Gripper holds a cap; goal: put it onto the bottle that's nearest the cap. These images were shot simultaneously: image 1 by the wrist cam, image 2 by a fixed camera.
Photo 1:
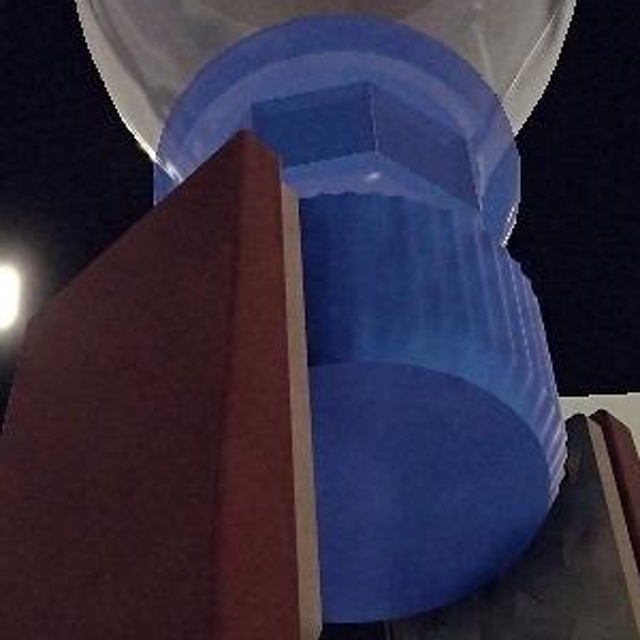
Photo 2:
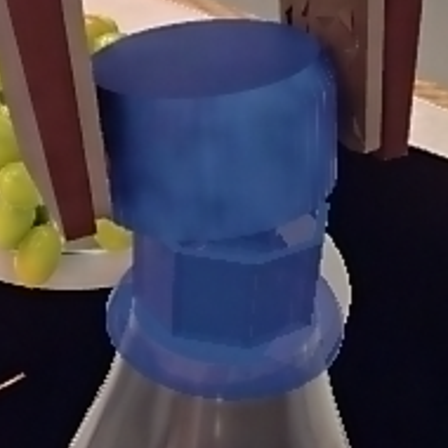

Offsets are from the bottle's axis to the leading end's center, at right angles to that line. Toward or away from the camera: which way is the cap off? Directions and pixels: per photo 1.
Away from the camera

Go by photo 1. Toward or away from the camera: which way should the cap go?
Toward the camera

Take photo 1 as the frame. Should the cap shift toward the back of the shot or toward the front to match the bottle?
Toward the front

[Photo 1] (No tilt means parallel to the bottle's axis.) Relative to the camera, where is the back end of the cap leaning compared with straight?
Away from the camera

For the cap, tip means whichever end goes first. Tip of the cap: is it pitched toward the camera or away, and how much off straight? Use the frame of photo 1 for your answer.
Toward, 8°
